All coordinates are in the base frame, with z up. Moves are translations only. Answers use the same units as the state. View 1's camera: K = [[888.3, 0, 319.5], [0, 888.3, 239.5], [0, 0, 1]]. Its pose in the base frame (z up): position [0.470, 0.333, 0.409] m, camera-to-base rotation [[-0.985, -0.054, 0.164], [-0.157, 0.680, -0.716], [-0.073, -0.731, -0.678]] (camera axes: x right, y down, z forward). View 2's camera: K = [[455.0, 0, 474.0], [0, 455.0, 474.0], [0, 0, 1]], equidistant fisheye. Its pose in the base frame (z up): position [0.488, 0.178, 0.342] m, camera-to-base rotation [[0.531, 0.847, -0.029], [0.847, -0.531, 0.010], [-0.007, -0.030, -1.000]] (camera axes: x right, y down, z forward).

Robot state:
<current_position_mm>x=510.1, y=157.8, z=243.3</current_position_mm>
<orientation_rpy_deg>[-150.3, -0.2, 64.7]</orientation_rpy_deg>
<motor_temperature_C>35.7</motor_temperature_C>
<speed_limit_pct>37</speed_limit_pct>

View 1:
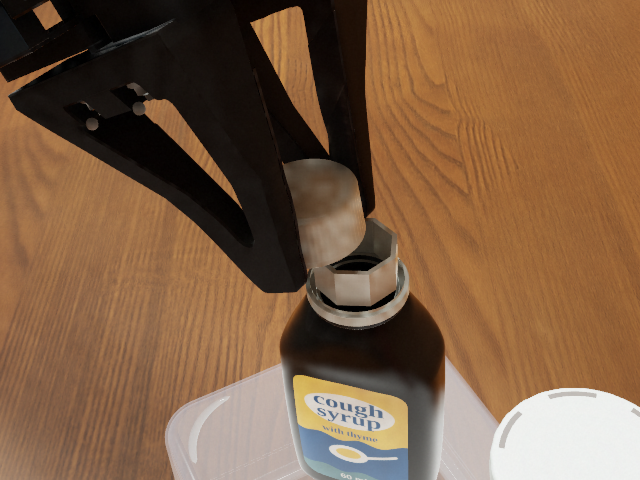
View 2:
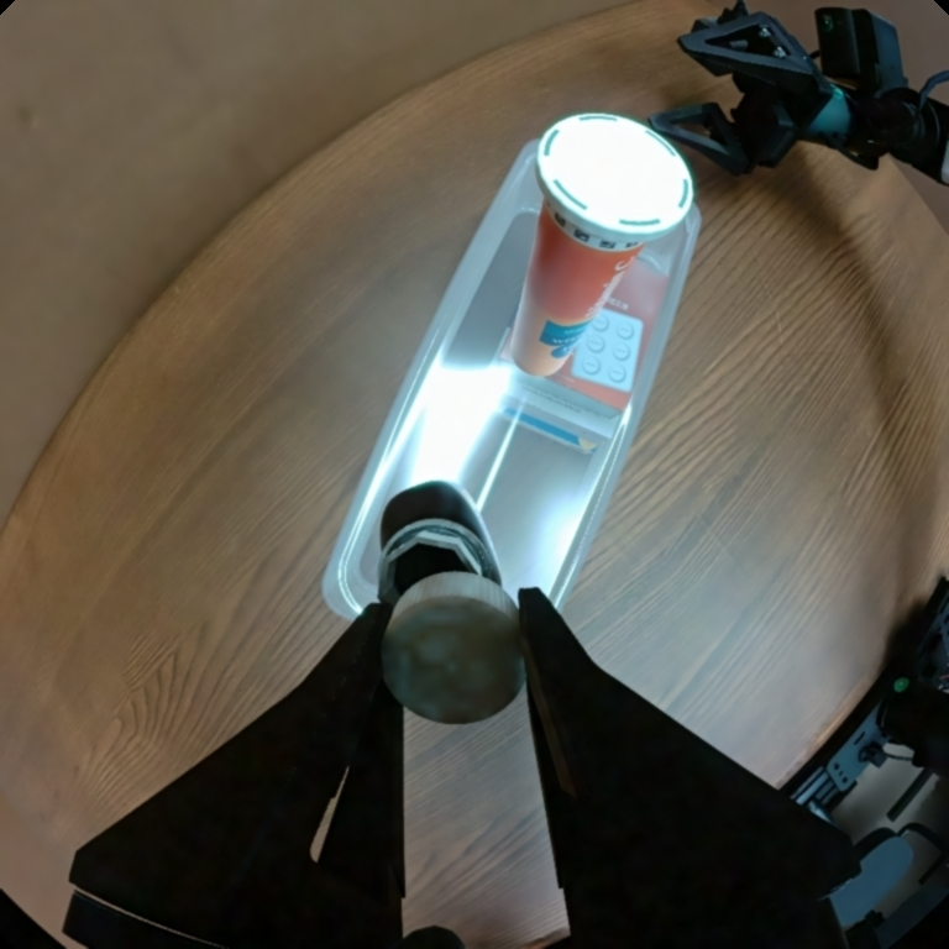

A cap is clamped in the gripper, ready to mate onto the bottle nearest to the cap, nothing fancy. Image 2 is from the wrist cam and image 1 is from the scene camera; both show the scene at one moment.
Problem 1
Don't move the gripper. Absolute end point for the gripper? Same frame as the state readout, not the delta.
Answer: x=510.1, y=157.8, z=243.3

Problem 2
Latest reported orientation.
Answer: [-150.3, -0.2, 64.7]

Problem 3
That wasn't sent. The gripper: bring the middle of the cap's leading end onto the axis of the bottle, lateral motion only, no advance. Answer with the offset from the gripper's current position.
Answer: x=-11.7, y=-0.4, z=0.0
